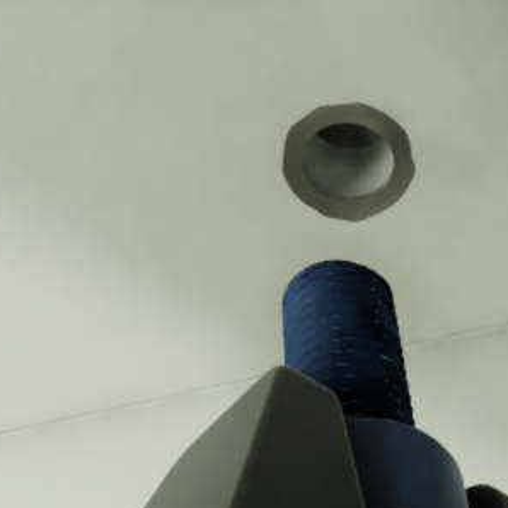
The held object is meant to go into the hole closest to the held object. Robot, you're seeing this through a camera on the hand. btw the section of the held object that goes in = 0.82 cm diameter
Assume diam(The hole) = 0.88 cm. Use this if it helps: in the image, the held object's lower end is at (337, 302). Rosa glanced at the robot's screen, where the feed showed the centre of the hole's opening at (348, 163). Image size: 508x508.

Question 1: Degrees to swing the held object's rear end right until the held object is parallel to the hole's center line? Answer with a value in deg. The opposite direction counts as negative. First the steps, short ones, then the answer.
Leading end at (337, 302)
10 mm back along its center line: (346, 388)
If it were straight, that would be at (332, 394)
The difference has a component of 13.7 px right
At about 14.93 px/mm, that's 13.7 / 14.93 = 0.9 mm
Its rear end leans asin(0.9 / 10) = 5° that way, so its leading end points left
So: -5
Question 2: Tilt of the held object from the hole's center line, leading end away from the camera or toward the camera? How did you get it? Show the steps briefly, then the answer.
If it were straight, the held object would be seen about 39° from end-on
It's seen about 35° from end-on
Its rear end leans 39 - 35 = 4° toward the camera, so its leading end points away from the camera
So: away
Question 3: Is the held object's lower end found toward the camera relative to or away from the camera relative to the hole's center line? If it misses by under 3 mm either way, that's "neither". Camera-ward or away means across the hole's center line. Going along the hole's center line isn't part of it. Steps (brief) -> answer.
Leading end at (337, 302), hole at (348, 163)
Gap along the axis ≈ 29.7 mm
Pushed straight in, it lands at (348, 101)
Its miss has a component of 62.4 px toward the camera
Scale that way ≈ 9.33 px/mm
Offset = 62.4 / 9.33 = 6.7 mm
So: toward
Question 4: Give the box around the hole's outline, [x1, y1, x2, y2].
[301, 122, 393, 202]
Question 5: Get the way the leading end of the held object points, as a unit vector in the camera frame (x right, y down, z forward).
[-0.14, -0.62, 0.77]
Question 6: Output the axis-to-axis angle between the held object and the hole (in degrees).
6°
